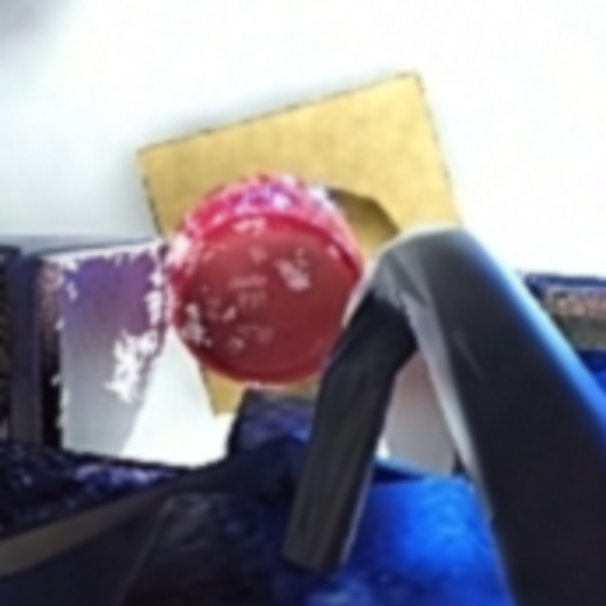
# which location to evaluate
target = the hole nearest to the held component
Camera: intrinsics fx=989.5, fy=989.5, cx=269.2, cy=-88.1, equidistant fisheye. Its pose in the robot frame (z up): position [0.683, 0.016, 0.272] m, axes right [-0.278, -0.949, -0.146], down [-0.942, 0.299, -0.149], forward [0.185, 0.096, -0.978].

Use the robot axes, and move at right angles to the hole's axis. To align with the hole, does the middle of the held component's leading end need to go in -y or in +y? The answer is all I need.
-y

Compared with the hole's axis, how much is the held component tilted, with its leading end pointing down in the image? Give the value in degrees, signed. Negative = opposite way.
-10.9

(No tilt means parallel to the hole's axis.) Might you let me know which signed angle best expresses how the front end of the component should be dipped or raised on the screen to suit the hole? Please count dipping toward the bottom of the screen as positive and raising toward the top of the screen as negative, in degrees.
+10.9°

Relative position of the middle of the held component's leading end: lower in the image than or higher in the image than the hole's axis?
Higher

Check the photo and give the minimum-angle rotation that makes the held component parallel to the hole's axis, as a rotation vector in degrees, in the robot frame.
[-5, 13, 0]

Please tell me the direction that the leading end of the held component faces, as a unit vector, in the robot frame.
[0.22, 0.08, -0.97]

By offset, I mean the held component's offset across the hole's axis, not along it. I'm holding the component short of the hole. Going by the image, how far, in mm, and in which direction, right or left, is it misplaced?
7.6 mm, left

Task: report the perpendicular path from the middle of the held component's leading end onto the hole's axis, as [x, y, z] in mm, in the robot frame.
[-10.7, -4.8, 0.0]

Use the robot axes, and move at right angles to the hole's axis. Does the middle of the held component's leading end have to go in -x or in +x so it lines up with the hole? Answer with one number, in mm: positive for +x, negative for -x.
-10.7
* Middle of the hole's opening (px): [324, 271]
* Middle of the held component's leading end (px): [263, 258]
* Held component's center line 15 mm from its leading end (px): [263, 293]
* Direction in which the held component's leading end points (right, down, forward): [0.00, -0.04, 1.00]

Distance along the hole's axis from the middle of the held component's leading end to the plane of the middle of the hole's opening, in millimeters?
Unclear from nearly end-on: roughly 28 to 49 mm. A look from the side would settle it.
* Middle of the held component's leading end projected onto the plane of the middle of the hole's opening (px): [287, 228]
